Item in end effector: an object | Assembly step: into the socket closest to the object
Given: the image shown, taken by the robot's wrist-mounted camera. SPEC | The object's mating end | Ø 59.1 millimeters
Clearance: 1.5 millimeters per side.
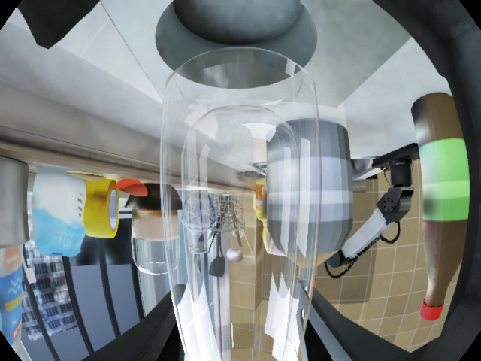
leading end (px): (239, 84)
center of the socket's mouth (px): (235, 48)
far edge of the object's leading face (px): (238, 106)
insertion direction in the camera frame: [0.00, -0.99, 0.10]
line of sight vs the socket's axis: 45.2°
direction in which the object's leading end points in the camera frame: [-0.01, -1.00, -0.02]
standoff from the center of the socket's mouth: 10.5 mm
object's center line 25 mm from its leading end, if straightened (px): (239, 141)
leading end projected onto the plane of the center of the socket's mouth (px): (240, 64)
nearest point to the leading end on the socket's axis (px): (235, 67)
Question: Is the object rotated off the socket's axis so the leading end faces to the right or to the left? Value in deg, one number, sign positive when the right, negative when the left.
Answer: -1.0
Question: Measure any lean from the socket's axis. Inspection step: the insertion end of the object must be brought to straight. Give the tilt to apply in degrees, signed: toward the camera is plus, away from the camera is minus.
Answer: -7.2°
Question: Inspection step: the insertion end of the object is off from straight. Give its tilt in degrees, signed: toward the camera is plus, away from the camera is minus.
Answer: 7.2°
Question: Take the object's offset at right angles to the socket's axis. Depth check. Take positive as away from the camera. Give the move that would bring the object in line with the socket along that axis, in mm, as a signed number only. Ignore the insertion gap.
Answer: -10.8
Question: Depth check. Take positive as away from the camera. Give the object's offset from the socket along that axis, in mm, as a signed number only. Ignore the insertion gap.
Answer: +10.8
